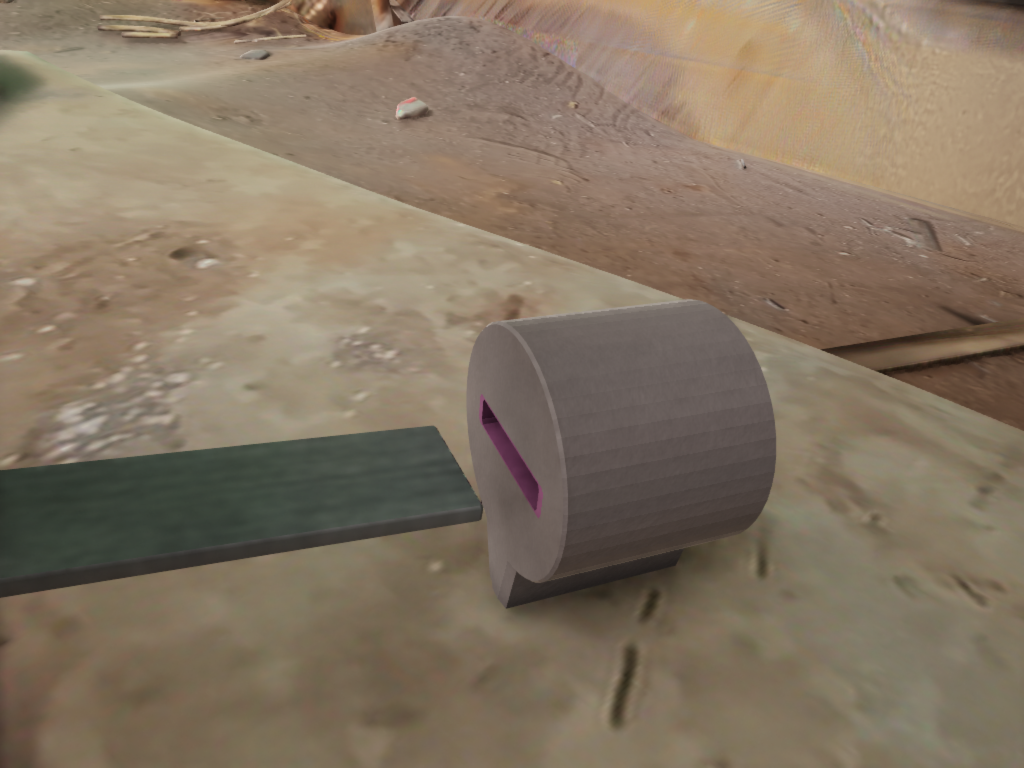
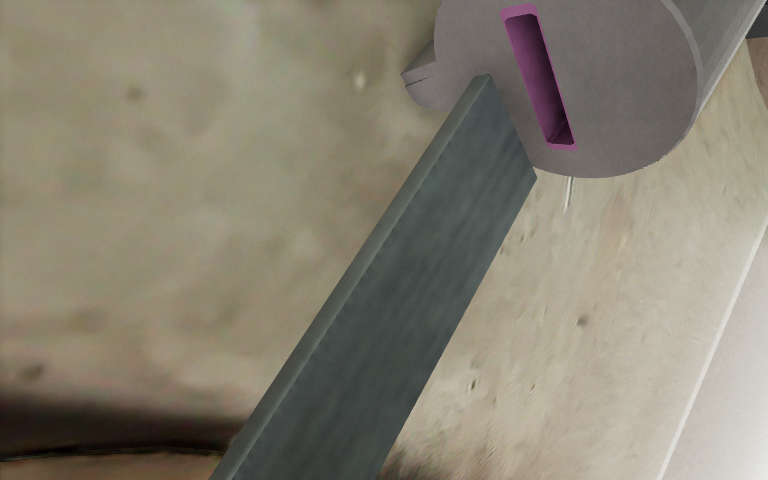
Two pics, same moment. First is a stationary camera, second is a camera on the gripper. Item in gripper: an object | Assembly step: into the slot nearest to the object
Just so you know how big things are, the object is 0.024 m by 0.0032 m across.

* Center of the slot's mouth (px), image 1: (508, 451)
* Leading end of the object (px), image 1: (457, 470)
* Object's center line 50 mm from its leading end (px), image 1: (134, 512)
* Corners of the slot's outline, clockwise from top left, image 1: (483, 398), (539, 486), (536, 513), (481, 422)
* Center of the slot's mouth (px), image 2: (542, 87)
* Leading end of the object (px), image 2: (509, 130)
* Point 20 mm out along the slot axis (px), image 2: (479, 172)
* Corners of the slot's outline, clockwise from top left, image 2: (503, 18), (535, 12), (575, 145), (547, 143)
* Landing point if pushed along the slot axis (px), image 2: (537, 92)
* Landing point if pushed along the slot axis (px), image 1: (509, 460)
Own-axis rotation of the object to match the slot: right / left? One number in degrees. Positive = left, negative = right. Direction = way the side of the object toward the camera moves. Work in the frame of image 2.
-0.5
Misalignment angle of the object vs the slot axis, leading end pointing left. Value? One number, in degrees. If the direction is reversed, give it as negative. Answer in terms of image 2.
5.0
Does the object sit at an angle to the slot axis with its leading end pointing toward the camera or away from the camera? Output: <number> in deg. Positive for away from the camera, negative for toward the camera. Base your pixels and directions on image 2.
2.3
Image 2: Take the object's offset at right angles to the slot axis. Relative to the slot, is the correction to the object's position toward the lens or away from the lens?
Toward the lens
